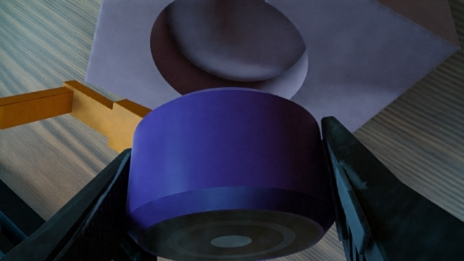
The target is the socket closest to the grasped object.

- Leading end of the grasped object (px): (226, 135)
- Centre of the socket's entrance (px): (227, 61)
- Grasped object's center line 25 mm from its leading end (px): (230, 232)
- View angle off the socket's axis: 43.0 deg
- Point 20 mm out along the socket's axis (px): (213, 110)
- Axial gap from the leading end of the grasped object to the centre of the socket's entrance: 28.8 mm
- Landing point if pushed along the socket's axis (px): (244, 60)
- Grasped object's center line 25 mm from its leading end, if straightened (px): (205, 226)

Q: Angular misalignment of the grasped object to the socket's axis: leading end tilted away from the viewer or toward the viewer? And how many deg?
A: Toward, 4.5 deg

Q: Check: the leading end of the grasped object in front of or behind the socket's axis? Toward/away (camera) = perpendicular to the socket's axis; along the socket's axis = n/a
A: In front

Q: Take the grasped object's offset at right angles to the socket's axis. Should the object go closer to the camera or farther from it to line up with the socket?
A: Farther

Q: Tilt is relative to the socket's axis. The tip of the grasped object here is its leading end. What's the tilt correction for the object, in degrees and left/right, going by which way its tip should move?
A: 13.6° right

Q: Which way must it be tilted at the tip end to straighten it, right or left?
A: right
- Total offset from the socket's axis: 5.4 mm
